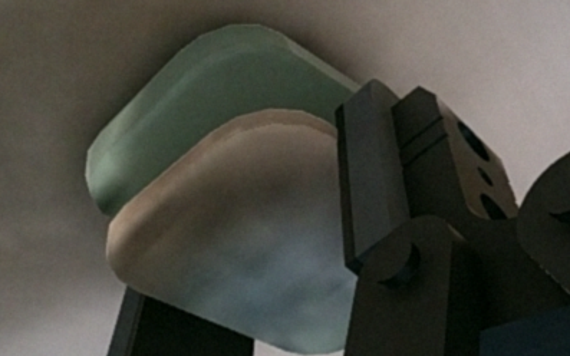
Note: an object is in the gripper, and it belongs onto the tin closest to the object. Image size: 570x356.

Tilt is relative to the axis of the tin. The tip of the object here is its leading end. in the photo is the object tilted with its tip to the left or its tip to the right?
right
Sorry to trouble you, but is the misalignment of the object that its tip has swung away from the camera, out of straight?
Yes
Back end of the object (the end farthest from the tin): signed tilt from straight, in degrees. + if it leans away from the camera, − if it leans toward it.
-5°
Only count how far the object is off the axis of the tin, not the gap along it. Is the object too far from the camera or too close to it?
Too far from the camera, by 1 mm.
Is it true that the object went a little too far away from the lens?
Yes
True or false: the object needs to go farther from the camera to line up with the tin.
False
